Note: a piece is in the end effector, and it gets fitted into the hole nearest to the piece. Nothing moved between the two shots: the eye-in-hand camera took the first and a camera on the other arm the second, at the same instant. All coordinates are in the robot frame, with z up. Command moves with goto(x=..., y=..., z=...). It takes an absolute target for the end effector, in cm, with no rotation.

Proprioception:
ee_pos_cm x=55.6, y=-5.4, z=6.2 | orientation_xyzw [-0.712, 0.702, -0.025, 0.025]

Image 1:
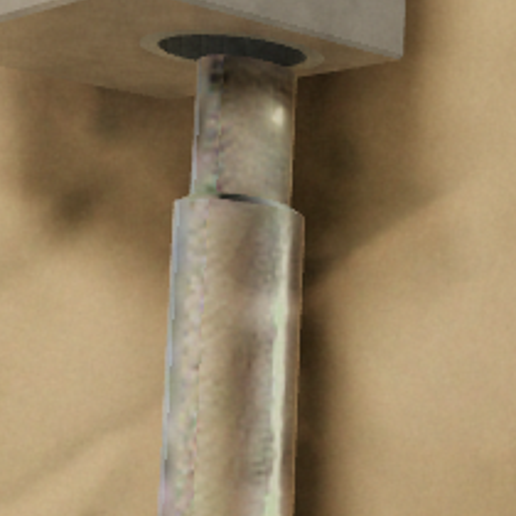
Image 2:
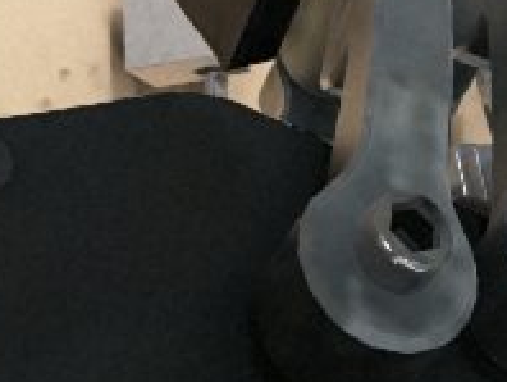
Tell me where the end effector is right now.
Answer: x=55.6, y=-5.4, z=6.2
